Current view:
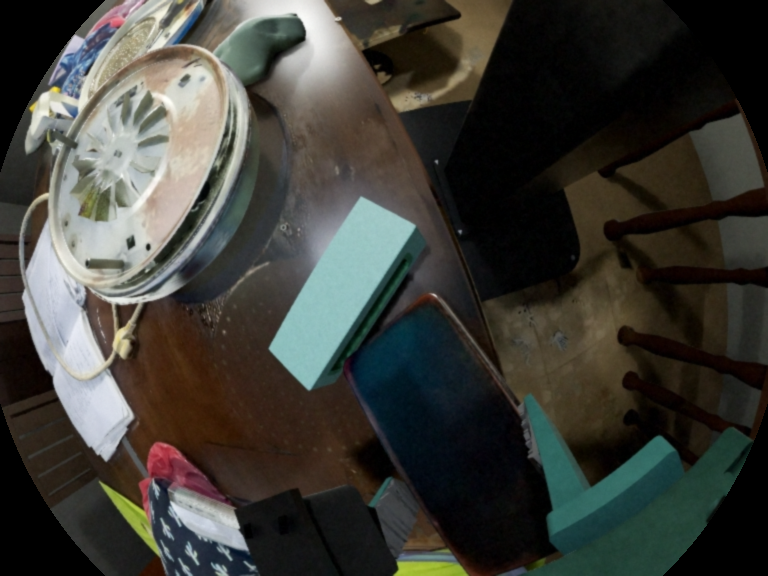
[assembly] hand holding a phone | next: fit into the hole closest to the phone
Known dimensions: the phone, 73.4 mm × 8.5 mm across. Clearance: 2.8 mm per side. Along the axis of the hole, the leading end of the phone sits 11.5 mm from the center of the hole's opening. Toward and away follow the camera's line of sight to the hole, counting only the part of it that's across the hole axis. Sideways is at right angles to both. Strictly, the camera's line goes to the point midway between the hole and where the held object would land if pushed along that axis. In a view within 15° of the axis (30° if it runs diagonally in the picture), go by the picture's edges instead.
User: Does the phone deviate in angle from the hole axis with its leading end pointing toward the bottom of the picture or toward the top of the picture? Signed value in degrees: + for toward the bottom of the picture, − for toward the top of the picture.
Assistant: -20
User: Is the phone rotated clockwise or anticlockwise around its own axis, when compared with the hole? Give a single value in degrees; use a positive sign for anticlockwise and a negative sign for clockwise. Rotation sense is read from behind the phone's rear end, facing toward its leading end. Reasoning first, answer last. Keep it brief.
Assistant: Across its leading end, its midline runs from (345,361) to (428,290)
Matched to the hole, that would run from (343,361) to (429,291)
So it's rolled about 4° anticlockwise
Final answer: 4
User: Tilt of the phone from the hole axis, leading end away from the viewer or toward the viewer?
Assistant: away
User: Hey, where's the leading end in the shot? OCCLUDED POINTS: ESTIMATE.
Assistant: (384,328)
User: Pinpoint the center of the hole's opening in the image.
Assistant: (370,317)
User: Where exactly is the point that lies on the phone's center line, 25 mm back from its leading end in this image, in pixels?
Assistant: (406,365)
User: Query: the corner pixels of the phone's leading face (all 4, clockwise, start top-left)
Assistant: (341,361), (425,288), (430,292), (349,361)
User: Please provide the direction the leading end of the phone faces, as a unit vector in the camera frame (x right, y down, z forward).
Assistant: [-0.48, -0.72, 0.50]
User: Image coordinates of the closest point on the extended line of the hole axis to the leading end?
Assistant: (385,329)
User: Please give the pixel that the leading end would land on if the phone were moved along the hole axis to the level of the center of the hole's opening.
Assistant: (368,317)
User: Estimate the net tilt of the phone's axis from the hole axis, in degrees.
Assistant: 21
